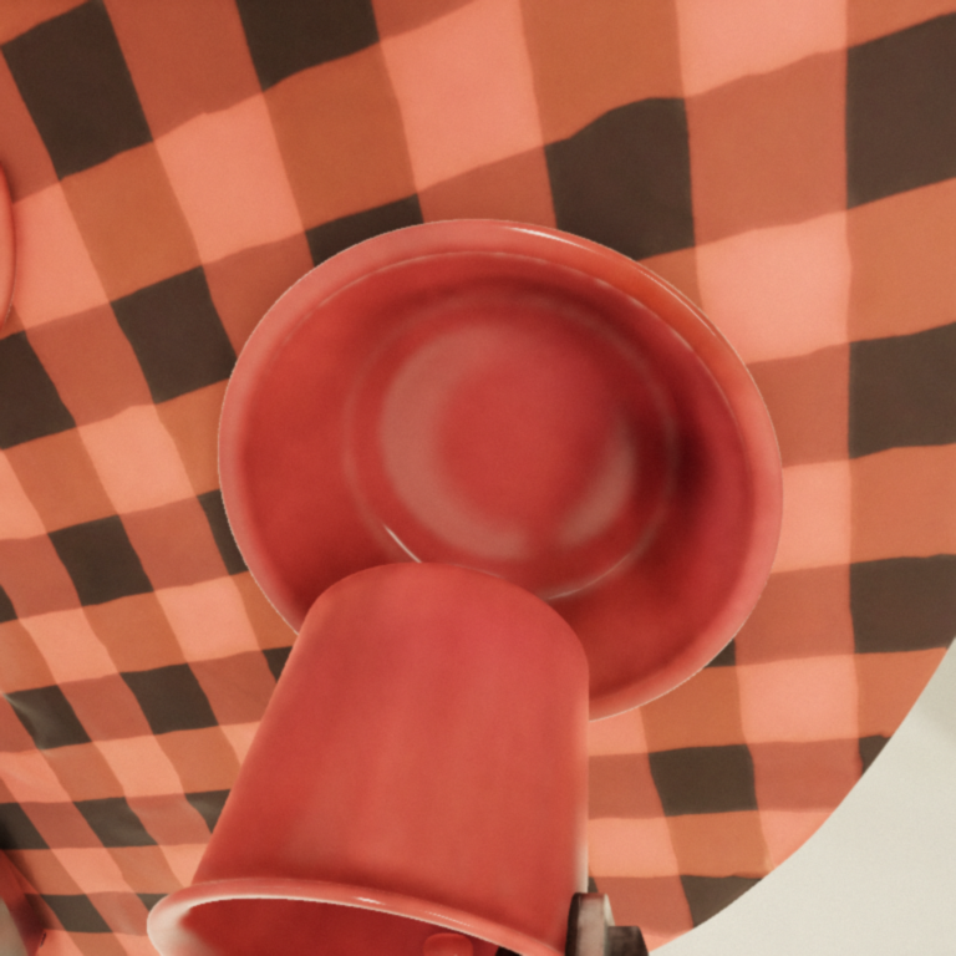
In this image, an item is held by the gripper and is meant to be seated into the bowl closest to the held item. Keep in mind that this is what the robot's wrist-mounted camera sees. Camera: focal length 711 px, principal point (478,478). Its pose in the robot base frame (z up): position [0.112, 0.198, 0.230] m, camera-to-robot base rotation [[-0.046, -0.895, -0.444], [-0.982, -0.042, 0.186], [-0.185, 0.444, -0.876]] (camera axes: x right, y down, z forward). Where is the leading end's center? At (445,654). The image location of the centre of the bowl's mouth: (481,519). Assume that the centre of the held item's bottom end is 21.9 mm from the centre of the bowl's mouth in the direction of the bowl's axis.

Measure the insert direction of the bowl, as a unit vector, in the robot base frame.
[0.00, 0.00, -1.00]
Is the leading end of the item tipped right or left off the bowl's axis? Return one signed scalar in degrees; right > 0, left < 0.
-6
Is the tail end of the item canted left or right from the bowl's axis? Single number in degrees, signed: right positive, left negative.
6
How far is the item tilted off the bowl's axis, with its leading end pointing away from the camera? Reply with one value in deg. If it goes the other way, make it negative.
-12
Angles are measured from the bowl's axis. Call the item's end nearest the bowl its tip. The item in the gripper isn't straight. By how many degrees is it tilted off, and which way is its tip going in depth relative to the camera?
12°, tip toward the camera
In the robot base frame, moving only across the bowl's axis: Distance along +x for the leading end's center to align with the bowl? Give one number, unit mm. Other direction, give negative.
32
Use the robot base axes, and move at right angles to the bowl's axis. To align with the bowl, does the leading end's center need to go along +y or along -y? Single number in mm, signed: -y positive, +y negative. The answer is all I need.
8
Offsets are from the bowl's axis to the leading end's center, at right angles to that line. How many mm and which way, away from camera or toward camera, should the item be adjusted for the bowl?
33 mm toward the camera.
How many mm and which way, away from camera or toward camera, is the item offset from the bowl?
33 mm away from the camera.
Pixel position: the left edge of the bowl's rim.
(232,432)
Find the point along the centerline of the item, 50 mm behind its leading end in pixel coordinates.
(407,834)
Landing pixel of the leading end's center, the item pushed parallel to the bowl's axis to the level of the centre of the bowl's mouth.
(461,607)
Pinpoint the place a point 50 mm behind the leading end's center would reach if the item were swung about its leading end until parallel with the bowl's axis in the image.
(394,804)
